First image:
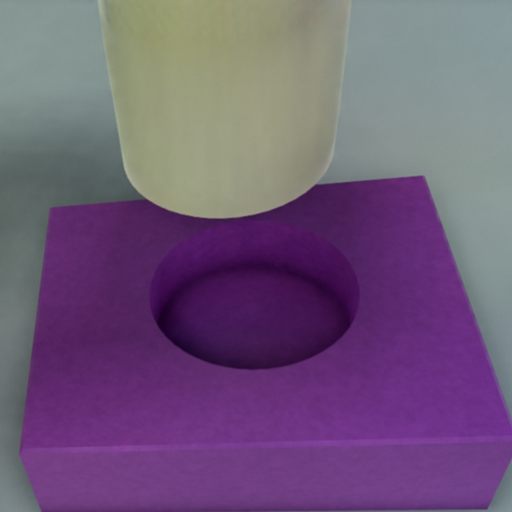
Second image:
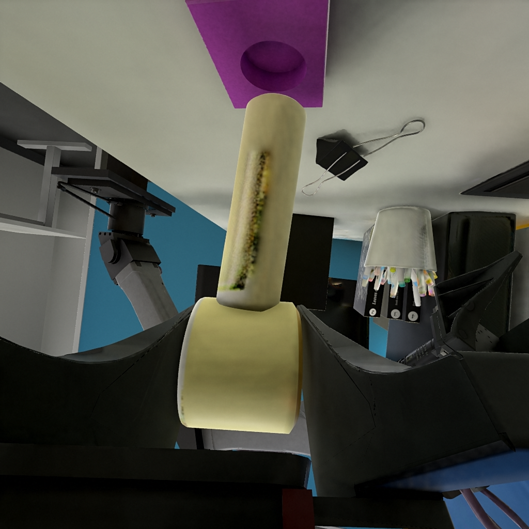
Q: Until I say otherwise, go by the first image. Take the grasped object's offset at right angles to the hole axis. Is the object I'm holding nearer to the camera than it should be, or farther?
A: It's farther than it should be.

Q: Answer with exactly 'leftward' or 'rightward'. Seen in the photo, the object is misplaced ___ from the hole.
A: leftward

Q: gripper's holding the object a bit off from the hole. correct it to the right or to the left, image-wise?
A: to the right
